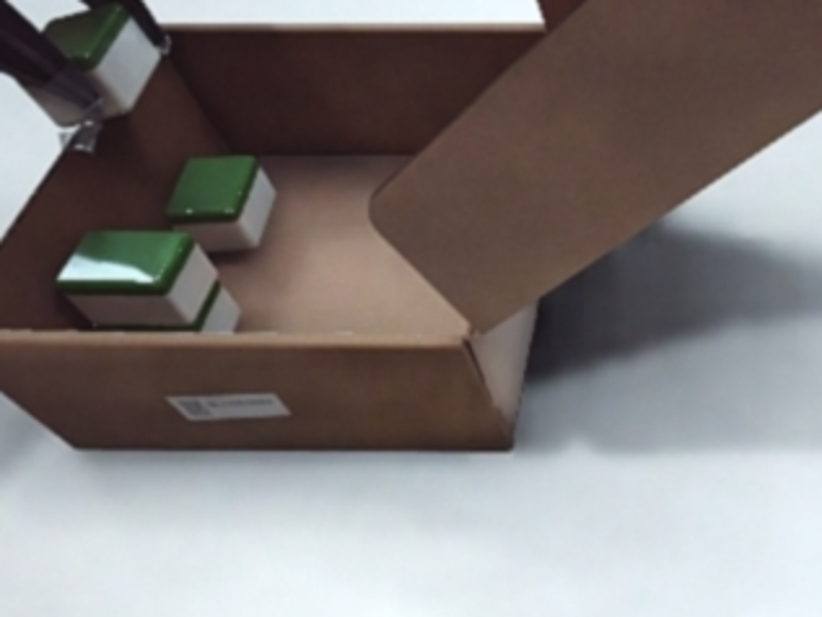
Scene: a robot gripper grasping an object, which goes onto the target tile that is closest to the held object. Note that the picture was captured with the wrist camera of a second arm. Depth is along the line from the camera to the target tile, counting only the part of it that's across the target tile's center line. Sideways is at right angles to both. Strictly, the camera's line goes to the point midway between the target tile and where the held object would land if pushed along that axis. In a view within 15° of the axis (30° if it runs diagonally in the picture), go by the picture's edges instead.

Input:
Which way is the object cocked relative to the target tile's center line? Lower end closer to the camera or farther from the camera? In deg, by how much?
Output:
7° closer
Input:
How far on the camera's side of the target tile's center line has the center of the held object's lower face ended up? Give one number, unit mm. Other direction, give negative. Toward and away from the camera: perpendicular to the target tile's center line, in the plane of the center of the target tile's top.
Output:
7.8
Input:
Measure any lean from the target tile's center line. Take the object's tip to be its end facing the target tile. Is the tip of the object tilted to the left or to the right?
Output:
The tip is tilted to the right.
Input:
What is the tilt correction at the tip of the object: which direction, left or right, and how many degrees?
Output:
Left, 6°
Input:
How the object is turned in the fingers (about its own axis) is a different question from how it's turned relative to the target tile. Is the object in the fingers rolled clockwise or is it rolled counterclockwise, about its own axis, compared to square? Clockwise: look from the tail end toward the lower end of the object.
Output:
counterclockwise
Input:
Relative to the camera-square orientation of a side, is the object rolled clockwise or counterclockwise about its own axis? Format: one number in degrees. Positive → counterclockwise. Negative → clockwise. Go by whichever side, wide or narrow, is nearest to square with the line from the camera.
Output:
-35
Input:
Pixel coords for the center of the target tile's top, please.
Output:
(208, 183)
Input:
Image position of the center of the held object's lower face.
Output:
(114, 94)
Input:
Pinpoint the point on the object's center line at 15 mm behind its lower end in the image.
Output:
(81, 54)
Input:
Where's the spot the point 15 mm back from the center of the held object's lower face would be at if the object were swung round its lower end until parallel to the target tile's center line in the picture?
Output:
(86, 55)
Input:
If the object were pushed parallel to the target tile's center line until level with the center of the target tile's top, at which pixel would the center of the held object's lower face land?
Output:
(190, 201)
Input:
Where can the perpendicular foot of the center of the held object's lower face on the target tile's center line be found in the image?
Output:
(135, 76)
